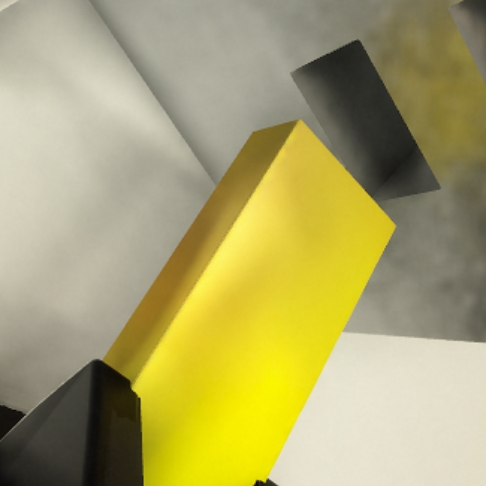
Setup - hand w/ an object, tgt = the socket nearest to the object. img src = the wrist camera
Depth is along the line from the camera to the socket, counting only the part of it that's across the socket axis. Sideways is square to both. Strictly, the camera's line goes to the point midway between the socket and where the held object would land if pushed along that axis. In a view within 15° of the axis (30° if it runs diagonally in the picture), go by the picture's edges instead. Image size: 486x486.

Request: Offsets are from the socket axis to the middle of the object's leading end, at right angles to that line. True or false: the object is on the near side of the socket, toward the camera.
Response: False
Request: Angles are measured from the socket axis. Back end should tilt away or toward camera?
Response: toward
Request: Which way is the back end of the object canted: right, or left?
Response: It's canted right.
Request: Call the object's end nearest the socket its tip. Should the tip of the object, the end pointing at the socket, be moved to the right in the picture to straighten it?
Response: Yes
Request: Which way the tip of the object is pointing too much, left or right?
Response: It points too much to the left.
